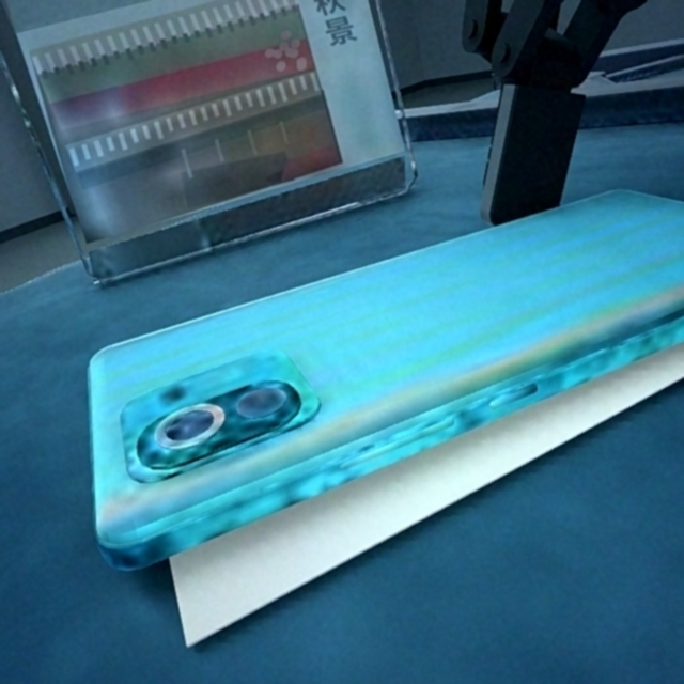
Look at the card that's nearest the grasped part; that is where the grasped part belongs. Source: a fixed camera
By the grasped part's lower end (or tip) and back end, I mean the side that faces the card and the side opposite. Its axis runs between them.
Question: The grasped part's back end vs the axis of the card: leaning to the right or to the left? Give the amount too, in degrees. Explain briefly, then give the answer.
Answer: Lower end at [445, 328]
10 mm back along its center line: [441, 289]
If it were straight, that would be at [438, 288]
The difference has a component of 2.2 px to the right
At about 4.55 px/mm, that's 2.2 / 4.55 = 0.5 mm
Its back end leans asin(0.5 / 10) = 3° that way, so its lower end points to the left
=> Right, 3 deg
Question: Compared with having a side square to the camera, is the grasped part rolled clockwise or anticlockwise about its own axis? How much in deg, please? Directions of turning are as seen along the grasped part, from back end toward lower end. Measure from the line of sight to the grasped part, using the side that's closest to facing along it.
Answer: Anticlockwise, 26 deg
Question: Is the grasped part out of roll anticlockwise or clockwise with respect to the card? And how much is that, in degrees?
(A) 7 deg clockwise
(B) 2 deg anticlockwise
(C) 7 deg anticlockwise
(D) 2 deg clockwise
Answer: D
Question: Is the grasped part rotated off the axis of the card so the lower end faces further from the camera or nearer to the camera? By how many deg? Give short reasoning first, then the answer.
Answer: If it were straight, the grasped part would be seen about 63° from end-on
It's seen about 61° from end-on
Its back end leans 63 - 61 = 2° nearer to the camera, so its lower end points further from the camera
=> Further, 2 deg
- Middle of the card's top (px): [446, 343]
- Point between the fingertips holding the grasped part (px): [604, 256]
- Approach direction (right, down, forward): [0.23, 0.87, 0.44]
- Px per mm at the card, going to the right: 4.3
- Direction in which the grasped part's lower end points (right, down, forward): [0.18, 0.86, 0.47]
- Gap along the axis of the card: 4.2 mm
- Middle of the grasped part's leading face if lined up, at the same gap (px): [443, 327]
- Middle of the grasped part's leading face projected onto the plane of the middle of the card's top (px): [448, 344]
